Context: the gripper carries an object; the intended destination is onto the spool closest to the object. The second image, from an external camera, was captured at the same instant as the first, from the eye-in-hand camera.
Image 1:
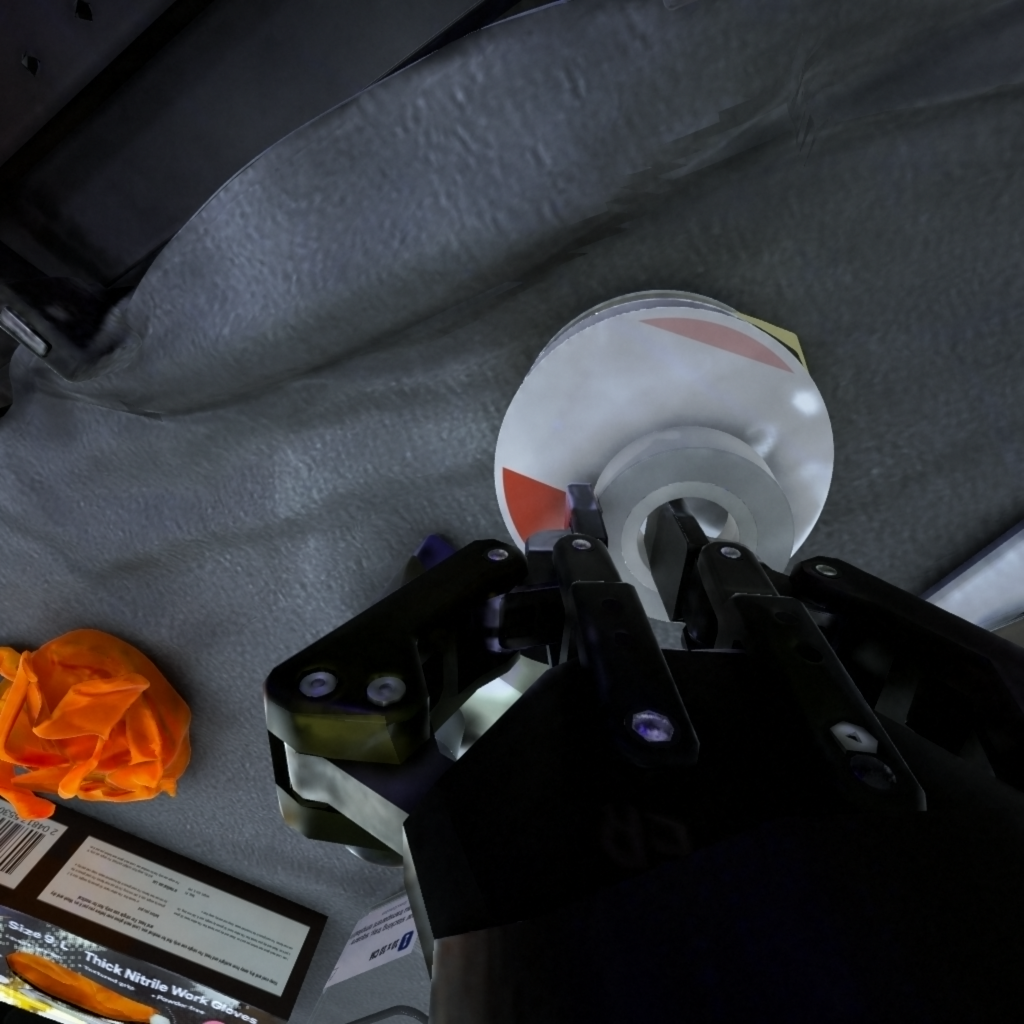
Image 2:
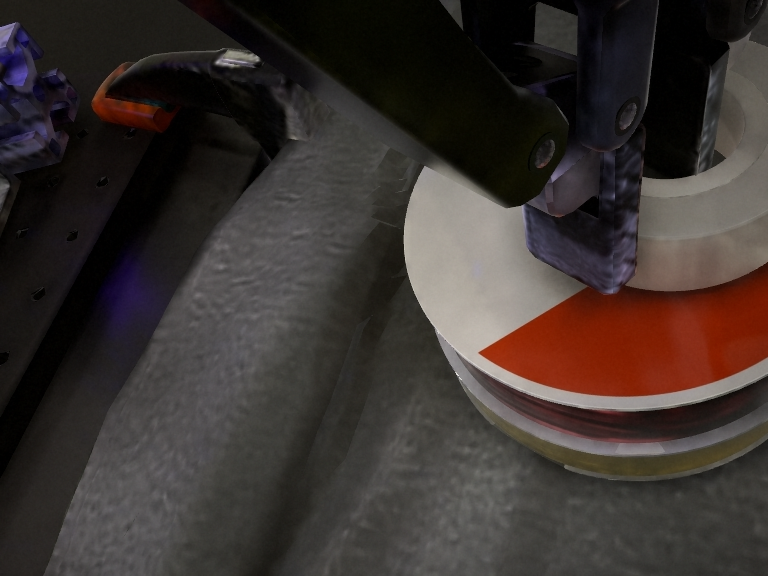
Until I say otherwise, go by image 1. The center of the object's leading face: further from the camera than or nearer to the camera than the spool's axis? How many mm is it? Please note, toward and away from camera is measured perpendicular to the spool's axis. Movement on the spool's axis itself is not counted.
10.8 mm further

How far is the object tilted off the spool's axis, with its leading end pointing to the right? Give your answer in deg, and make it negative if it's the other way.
1
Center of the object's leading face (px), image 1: (681, 512)
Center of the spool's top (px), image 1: (655, 480)
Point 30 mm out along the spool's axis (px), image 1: (664, 526)
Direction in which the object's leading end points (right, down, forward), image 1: [0.17, -0.43, 0.89]
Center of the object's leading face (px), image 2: (669, 186)
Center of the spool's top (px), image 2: (612, 204)
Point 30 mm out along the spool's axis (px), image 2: (607, 108)
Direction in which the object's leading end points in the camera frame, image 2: [0.31, 0.52, 0.80]
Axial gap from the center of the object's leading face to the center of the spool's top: 2.8 mm
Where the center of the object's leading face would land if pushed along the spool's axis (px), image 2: (668, 194)
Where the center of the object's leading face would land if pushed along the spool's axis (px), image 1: (680, 508)
